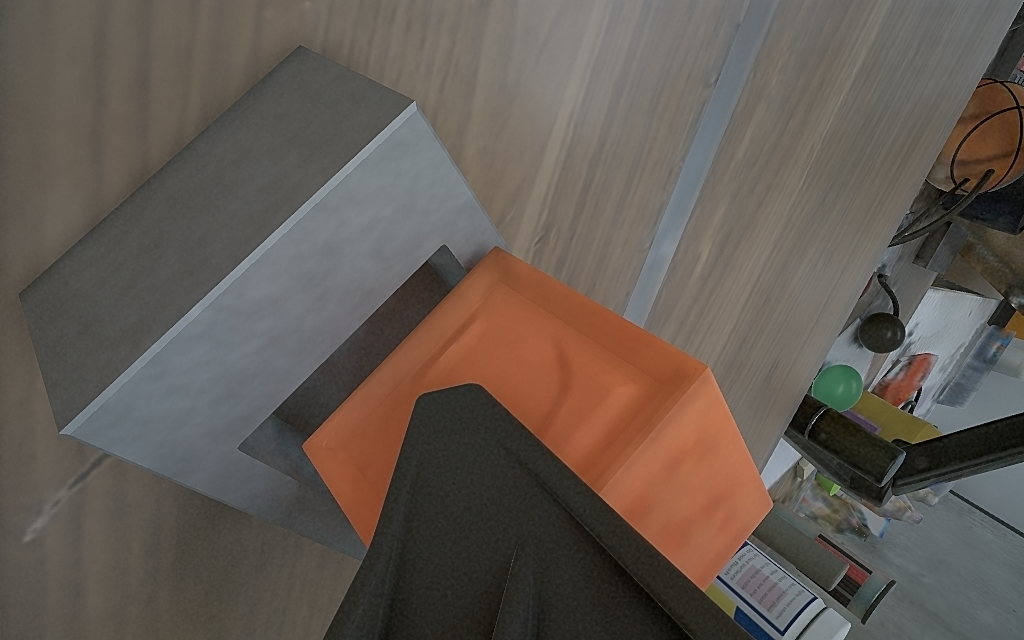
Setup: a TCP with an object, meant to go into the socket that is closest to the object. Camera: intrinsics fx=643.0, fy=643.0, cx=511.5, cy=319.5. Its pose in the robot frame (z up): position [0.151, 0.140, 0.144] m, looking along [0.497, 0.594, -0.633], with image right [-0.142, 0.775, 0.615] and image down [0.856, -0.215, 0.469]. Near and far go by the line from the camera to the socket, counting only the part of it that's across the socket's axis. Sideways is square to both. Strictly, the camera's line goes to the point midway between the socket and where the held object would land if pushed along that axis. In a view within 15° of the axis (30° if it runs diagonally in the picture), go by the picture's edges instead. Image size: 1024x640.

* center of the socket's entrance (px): (415, 403)
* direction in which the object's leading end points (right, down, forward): [-0.58, -0.40, 0.71]
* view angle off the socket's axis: 49°
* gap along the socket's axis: 8.6 mm
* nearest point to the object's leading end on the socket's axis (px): (435, 425)
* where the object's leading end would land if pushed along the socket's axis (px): (448, 386)
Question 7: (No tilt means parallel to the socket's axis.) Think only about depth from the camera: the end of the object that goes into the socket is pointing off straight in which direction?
Away from the camera
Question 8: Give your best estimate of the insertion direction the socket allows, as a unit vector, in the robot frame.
[0.00, 0.00, -1.00]
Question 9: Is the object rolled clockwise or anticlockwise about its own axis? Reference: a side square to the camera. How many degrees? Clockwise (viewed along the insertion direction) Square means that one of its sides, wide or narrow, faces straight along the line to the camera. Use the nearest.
0°
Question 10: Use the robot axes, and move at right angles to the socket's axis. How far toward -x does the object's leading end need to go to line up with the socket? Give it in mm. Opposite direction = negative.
-1.8
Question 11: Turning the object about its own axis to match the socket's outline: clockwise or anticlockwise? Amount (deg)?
0°
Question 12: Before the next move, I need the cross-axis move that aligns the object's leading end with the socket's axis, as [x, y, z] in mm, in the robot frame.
[1.8, -8.7, 0.0]
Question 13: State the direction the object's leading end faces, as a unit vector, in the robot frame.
[0.09, 0.06, -0.99]
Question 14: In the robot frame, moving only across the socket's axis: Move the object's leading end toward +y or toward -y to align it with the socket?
-y
